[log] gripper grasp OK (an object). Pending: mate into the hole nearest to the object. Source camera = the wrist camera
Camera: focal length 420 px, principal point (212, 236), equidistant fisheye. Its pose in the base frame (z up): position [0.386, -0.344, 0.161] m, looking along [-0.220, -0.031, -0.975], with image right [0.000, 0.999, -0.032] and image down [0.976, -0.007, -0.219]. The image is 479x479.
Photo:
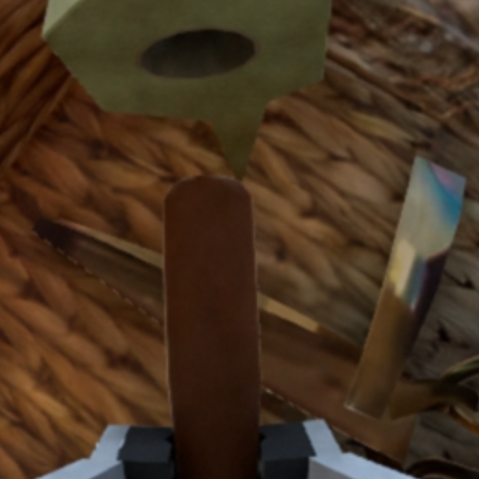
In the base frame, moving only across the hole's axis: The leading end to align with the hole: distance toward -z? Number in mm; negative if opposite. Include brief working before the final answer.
Move to the right ≈ -0.3 mm, along [-0.07, 1.00, -0.03]
Move away from the viewer ≈ -4.3 mm, along [0.00, -0.03, -1.00]
z: -0.3 × -0.03 + -4.3 × -1.0 = 4.3 mm
Answer: -4.3

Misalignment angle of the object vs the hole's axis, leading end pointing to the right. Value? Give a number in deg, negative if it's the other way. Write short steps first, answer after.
Leading end at (205, 178)
50 mm back along its center line: (215, 430)
If it were straight, that would be at (224, 457)
The difference has a component of 7.9 px to the left
At about 5.35 px/mm, that's 7.9 / 5.35 = 1.5 mm
Its rear end leans asin(1.5 / 50) = 2° that way, so its leading end points to the right
Answer: 2

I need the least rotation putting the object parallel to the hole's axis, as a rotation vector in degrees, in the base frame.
[1, -15, 2]

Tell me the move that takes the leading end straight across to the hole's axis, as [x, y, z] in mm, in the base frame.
[0.0, -0.2, 4.3]

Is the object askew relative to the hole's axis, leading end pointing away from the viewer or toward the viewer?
toward

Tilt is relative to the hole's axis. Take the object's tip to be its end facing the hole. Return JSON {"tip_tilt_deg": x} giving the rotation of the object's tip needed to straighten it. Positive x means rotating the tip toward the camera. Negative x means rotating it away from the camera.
{"tip_tilt_deg": -15}

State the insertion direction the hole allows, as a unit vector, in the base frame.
[-1.00, -0.07, 0.00]

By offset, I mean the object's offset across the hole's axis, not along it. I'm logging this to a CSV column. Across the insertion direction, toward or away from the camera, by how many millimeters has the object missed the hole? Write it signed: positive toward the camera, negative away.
-4.3

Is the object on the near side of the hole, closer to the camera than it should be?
No

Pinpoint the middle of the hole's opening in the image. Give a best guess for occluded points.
(196, 55)

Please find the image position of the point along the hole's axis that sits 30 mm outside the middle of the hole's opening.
(205, 198)

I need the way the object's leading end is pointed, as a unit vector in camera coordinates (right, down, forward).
[-0.03, -1.00, -0.04]

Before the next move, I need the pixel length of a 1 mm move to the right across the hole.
5.1

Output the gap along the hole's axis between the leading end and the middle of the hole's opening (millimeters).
24.7

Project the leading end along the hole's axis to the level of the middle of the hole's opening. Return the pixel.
(198, 68)

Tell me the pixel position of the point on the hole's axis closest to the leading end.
(203, 169)
